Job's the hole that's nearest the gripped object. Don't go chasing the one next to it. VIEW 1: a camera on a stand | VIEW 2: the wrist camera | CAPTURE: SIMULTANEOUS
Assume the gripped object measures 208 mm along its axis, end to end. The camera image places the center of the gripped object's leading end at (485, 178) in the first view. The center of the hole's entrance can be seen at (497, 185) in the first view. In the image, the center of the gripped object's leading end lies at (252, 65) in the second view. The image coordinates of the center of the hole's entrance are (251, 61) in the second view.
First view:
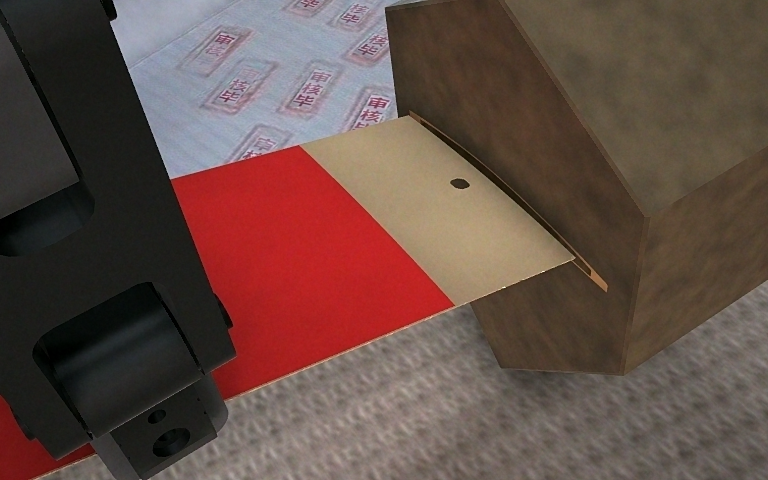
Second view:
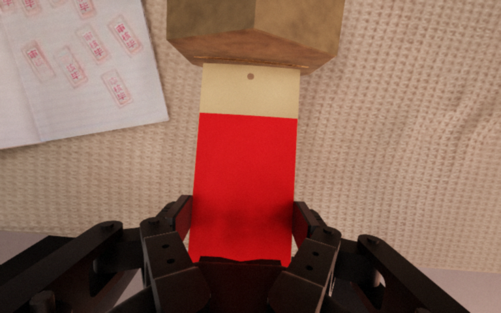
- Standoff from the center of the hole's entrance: 4.2 mm
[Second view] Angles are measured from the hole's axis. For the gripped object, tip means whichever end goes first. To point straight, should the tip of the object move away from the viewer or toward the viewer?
toward
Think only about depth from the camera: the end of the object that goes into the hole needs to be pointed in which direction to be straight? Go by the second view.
Toward the camera
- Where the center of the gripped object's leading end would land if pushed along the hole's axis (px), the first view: (498, 171)
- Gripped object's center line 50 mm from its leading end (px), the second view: (247, 134)
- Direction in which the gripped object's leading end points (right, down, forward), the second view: [0.06, -1.00, 0.07]
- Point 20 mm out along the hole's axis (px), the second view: (249, 89)
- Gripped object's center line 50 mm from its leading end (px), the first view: (320, 232)
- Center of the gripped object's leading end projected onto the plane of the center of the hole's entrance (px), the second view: (252, 59)
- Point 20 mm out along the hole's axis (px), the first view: (436, 218)
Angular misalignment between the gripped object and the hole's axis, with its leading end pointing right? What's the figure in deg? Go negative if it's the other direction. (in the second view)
-1
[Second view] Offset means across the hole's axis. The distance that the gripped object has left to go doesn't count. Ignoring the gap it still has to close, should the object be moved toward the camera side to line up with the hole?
No
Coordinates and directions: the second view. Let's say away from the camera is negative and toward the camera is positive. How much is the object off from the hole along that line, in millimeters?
+5.5 mm
